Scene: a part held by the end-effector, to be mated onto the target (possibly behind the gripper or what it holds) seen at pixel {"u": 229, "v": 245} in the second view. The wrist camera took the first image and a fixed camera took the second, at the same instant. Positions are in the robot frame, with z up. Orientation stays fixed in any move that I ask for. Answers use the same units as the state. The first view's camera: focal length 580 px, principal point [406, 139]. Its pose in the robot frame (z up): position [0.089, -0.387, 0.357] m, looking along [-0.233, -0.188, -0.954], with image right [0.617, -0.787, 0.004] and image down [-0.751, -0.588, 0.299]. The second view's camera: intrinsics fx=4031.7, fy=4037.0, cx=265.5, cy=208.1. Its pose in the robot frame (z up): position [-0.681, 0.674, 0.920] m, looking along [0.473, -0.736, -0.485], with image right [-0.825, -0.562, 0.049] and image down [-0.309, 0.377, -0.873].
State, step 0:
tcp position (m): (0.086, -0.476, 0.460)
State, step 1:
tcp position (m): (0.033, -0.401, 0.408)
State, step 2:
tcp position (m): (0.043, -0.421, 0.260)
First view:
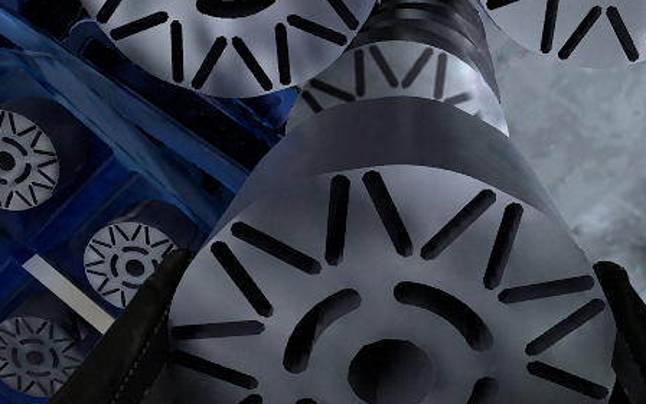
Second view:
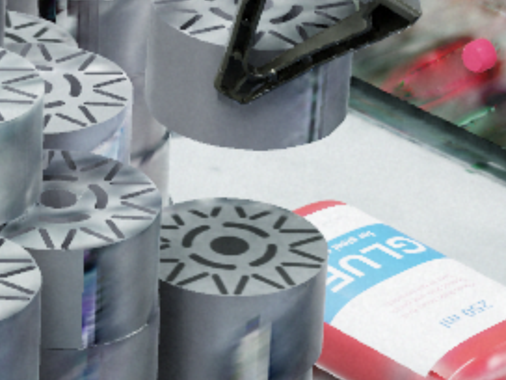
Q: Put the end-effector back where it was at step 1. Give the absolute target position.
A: (0.033, -0.401, 0.408)

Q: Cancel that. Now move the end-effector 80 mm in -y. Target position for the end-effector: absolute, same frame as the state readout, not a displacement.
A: (0.043, -0.501, 0.260)
